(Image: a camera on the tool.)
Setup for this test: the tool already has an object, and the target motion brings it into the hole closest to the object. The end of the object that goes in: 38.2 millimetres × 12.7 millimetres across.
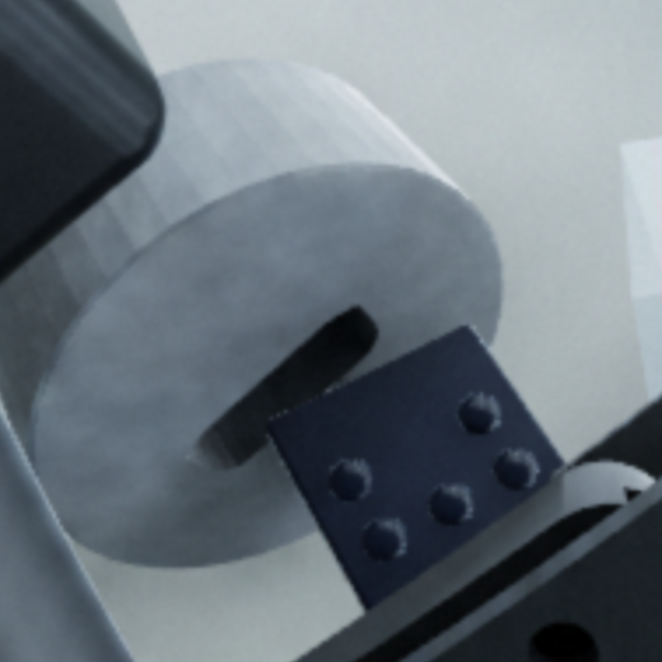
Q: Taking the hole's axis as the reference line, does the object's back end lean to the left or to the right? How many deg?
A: Left, 5°
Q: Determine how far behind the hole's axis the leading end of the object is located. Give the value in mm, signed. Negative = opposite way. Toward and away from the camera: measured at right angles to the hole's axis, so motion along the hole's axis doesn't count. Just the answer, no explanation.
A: -1
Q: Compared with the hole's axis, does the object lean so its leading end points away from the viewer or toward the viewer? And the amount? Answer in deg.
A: Toward, 11°
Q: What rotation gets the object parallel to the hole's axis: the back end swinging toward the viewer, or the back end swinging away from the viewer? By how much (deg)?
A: Toward, 11°
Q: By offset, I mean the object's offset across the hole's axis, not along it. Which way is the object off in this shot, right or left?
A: It's off to the right.
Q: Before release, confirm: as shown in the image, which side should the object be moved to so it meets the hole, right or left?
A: Left
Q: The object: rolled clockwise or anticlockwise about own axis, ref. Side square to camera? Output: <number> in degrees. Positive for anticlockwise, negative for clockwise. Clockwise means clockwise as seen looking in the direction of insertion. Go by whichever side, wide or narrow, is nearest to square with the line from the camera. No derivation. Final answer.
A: -11
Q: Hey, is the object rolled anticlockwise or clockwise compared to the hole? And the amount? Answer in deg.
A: Clockwise, 21°
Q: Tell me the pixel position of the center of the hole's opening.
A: [285, 393]
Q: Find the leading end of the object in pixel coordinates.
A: [369, 382]
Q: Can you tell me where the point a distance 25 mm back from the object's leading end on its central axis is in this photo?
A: [444, 505]
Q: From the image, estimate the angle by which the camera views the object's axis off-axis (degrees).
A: 64°
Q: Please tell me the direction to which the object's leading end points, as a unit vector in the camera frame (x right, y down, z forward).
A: [-0.48, -0.73, 0.49]
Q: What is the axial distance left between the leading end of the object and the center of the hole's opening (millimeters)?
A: 9 mm
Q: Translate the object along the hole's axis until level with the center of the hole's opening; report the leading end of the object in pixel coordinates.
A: [342, 347]
